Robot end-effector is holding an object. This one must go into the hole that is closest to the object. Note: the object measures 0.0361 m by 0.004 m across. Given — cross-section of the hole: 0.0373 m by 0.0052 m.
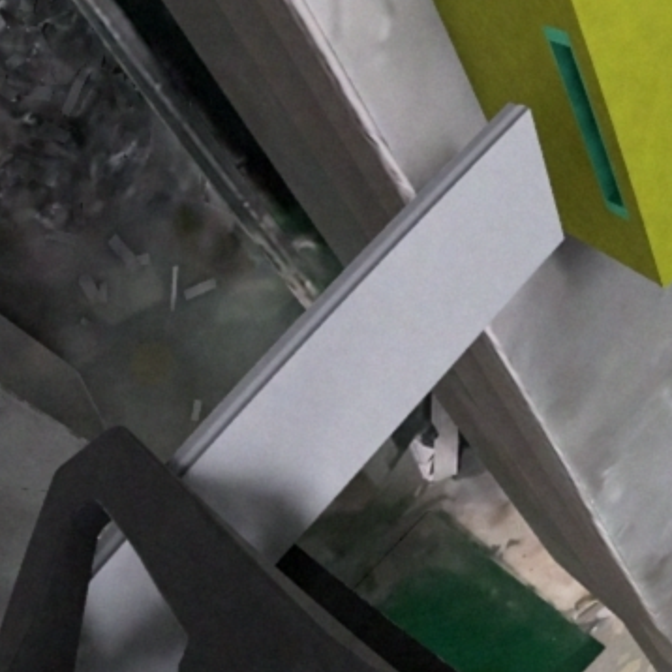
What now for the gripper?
Tilt the object's tail end 6 degrees up in the image and 3 degrees away from the camera, pivoting on its leading end. Twist it 12 degrees counterclockwise, as seen from its tail end. Shift the object 4.3 mm towards the camera. Then guide it straight in.
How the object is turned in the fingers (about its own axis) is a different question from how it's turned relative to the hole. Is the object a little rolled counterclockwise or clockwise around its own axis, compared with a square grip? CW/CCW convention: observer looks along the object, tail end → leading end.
clockwise
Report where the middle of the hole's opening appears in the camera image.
(589, 129)
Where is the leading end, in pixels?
(539, 174)
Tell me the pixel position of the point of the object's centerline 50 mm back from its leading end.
(346, 385)
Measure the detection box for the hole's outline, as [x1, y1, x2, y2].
[549, 39, 624, 209]
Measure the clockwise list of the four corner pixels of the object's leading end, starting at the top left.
(510, 99), (529, 108), (564, 238), (548, 229)
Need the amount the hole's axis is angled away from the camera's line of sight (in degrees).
64 degrees
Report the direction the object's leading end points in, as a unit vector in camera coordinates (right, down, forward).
[0.64, -0.72, 0.26]
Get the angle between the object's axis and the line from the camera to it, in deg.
65 degrees
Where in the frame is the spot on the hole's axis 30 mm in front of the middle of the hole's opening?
(464, 235)
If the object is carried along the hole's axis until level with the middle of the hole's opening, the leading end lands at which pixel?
(583, 137)
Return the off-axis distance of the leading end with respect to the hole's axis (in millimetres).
4.3 mm
